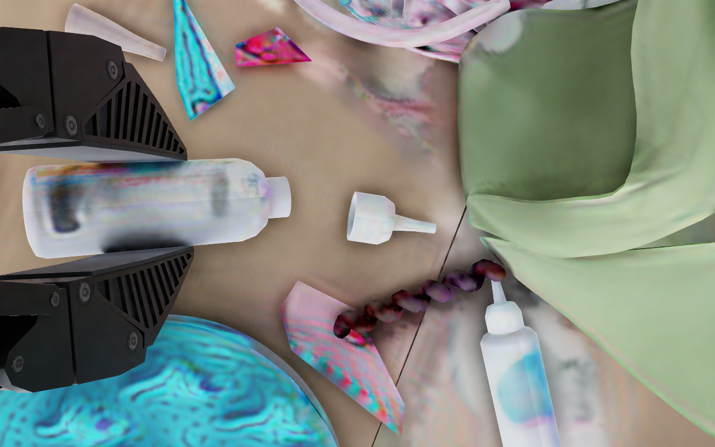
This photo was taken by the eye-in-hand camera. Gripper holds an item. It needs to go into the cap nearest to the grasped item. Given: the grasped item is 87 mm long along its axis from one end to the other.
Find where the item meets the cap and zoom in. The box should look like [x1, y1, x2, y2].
[150, 10, 500, 360]
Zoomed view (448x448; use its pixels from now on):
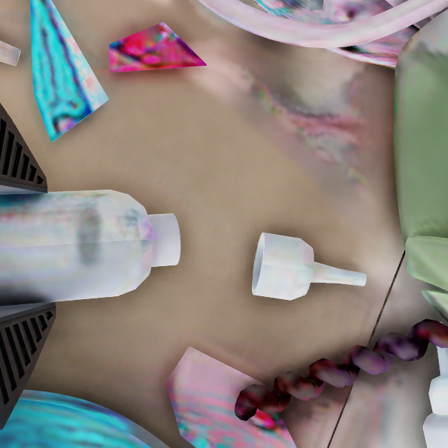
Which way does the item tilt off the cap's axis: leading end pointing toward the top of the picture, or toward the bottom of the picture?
up
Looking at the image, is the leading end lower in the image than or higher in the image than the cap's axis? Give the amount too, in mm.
3.4 mm higher
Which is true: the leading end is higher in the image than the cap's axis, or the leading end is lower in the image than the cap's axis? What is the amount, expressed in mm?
3.4 mm higher
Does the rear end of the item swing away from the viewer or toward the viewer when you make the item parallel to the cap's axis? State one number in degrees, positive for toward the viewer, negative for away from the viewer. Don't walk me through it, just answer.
-13
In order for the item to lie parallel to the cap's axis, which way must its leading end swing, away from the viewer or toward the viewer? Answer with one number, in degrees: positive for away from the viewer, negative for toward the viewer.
-13
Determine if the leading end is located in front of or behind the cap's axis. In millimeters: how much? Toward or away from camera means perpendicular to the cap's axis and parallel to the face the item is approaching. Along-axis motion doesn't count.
Can't tell exactly from this view: probably between 10.0 mm in front and 0.0 mm. A closer look or another angle would help.
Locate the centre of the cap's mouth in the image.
[258, 263]
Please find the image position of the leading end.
[173, 239]
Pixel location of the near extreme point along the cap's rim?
[261, 264]
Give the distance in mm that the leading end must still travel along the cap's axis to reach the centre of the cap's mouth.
27.3 mm
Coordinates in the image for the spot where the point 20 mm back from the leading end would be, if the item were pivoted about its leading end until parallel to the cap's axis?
[106, 228]
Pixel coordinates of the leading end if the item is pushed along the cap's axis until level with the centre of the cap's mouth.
[262, 253]
